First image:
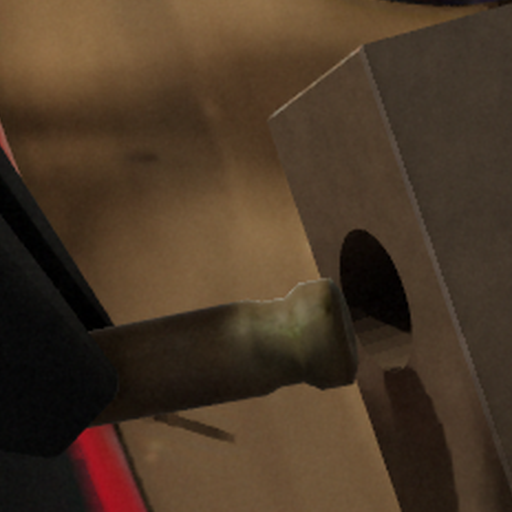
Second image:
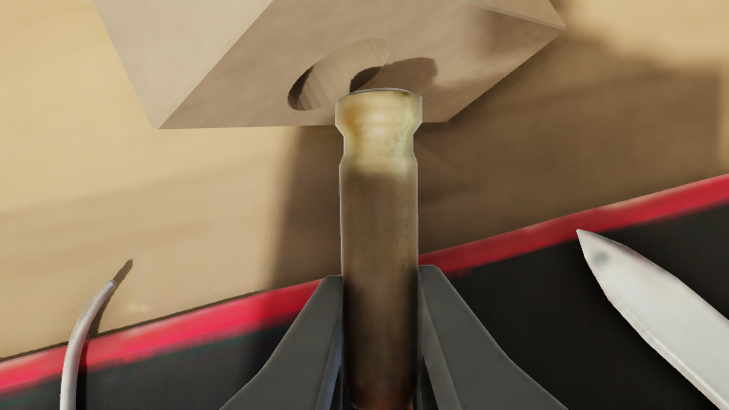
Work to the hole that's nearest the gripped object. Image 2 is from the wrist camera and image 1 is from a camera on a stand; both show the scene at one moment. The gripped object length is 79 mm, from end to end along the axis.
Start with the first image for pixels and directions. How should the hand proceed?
Tilt the gripped object's back end 4° toward the bottom of the picture and 27° toward the viewer, pivoting on its leading end. Move the gripped object 2.5 mm toward the top of the picture and 3.6 mm away from the viewer. Then guide it straight in.
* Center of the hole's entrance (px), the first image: (375, 300)
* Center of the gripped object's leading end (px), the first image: (349, 328)
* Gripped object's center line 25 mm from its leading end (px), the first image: (158, 372)
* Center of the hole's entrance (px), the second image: (339, 76)
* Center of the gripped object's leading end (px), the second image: (378, 93)
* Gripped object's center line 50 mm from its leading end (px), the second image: (391, 391)
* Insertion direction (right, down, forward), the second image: [-0.46, -0.86, 0.22]
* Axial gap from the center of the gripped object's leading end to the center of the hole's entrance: 5.9 mm
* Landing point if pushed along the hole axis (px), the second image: (362, 65)
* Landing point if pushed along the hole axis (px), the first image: (391, 315)
